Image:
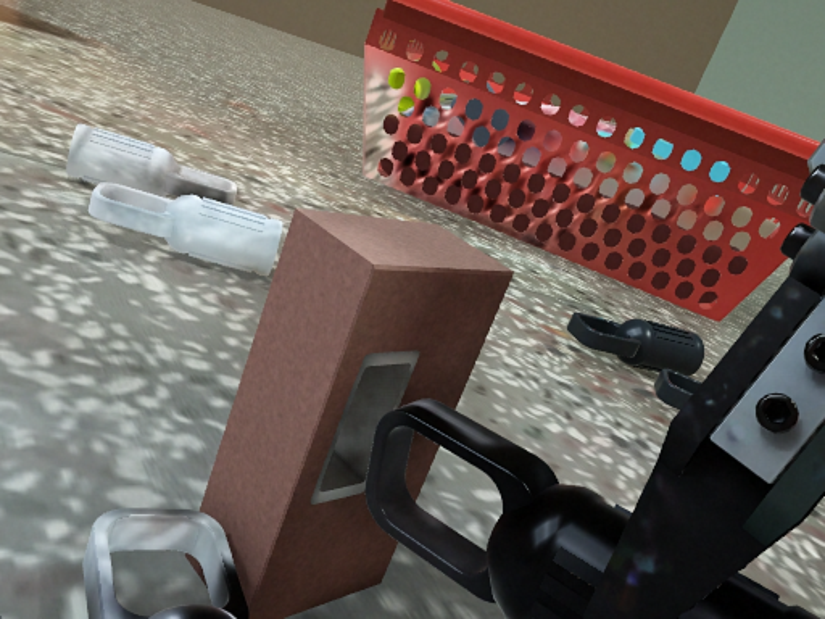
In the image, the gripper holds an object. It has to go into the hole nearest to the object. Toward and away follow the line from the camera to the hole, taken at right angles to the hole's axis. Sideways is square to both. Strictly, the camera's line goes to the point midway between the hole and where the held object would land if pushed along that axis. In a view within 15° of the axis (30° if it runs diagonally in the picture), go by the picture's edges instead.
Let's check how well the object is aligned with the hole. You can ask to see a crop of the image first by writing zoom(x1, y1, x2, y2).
zoom(180, 129, 670, 619)
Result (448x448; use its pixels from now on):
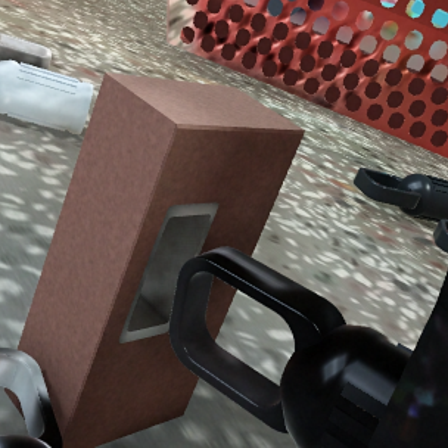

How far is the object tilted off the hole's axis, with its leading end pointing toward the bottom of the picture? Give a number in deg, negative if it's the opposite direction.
9

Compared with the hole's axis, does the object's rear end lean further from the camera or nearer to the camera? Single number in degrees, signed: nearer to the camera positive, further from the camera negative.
-1

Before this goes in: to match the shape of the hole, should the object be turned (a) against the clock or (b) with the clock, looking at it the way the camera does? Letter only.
b

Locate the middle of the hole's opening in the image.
(168, 273)

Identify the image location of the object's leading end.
(187, 293)

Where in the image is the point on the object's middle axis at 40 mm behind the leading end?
(336, 389)

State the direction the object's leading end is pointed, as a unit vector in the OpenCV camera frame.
[-0.74, -0.36, 0.56]

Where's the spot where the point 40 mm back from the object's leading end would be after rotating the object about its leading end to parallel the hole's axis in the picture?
(316, 415)

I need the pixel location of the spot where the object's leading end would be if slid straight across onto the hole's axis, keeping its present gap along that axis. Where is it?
(188, 292)

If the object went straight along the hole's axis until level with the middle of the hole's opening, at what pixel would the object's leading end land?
(166, 274)
